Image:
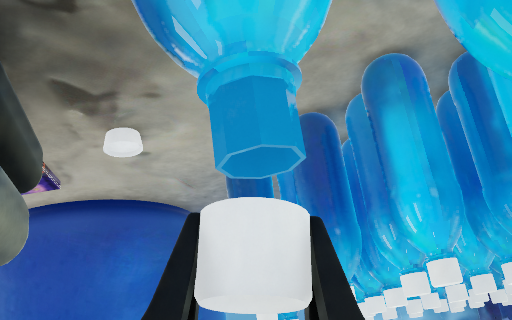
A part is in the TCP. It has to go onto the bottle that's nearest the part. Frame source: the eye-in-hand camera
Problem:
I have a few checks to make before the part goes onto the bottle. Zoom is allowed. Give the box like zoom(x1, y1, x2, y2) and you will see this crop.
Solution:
zoom(190, 100, 410, 320)
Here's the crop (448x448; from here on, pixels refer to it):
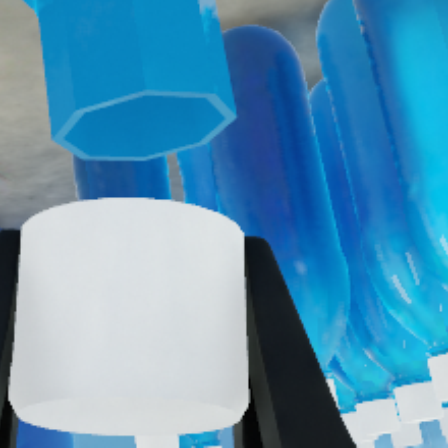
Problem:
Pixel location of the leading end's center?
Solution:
x=131, y=239
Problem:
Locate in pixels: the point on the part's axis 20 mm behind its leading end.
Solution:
x=129, y=386
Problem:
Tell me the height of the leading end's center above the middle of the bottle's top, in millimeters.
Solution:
13.4 mm
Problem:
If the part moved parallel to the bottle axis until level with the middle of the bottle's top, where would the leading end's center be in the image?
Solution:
x=119, y=149
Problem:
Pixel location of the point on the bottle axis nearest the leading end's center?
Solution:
x=158, y=222
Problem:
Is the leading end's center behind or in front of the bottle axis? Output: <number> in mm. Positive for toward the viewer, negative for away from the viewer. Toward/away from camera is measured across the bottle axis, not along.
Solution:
-6.5
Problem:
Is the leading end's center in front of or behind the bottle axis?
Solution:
Behind
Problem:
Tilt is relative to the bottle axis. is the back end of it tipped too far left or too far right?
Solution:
left
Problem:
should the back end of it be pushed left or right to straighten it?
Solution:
right
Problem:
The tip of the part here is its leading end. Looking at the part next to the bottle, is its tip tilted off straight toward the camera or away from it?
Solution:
Its tip is tilted off away from the camera.
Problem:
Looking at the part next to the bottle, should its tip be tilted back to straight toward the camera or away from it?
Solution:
Its tip should be tilted back toward the camera.
